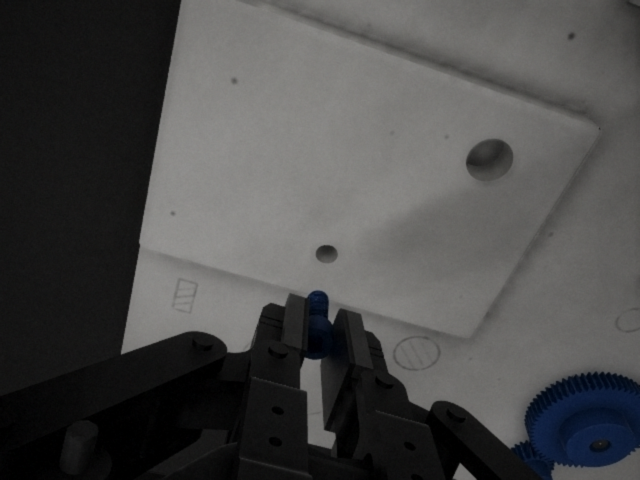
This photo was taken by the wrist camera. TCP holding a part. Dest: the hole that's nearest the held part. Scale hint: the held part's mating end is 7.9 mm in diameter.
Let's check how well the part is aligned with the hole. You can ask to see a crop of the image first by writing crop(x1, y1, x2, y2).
crop(240, 220, 400, 380)
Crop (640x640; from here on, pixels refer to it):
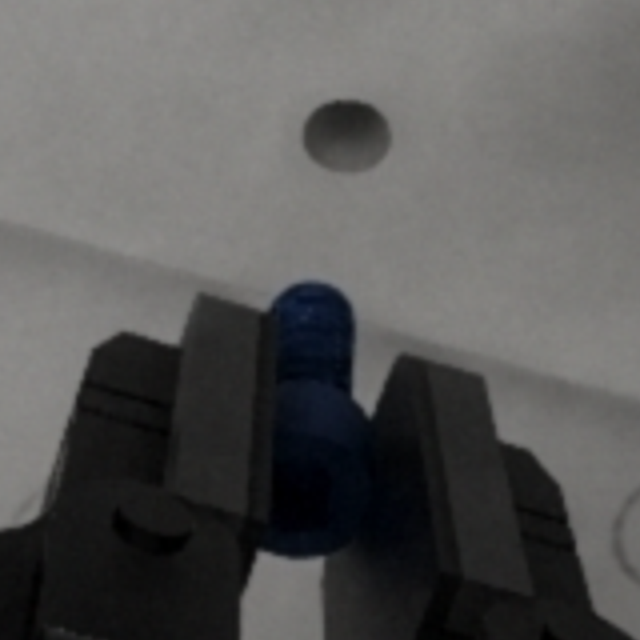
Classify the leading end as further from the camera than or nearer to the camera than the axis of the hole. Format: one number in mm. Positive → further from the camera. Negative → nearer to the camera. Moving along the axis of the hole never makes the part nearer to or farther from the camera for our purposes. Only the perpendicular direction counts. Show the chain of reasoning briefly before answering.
Leading end at [312, 319], hole at [347, 138]
Gap along the axis ≈ 31.0 mm
Pushed straight in, it lands at [324, 131]
Its miss has a component of 5.0 px nearer to the camera
Scale that way ≈ 8.1 px/mm
Offset = 5.0 / 8.1 = 0.6 mm
Answer: -0.6
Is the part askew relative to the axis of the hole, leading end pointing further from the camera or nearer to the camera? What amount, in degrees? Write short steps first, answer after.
Leading end at [312, 319]
20 mm back along its center line: [302, 442]
If it were straight, that would be at [302, 468]
The difference has a component of 24.9 px nearer to the camera
At about 9.12 px/mm, that's 24.9 / 9.12 = 2.7 mm
Its rear end leans asin(2.7 / 20) = 8° that way, so its leading end points further from the camera
Answer: 8° further
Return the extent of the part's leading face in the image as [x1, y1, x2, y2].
[268, 281, 355, 356]
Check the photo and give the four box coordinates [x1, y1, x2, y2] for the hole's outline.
[303, 101, 390, 174]
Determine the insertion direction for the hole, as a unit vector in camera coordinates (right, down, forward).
[0.04, -0.53, 0.85]
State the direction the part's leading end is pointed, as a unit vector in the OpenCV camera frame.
[0.04, -0.41, 0.91]
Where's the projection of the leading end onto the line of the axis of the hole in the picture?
[337, 326]
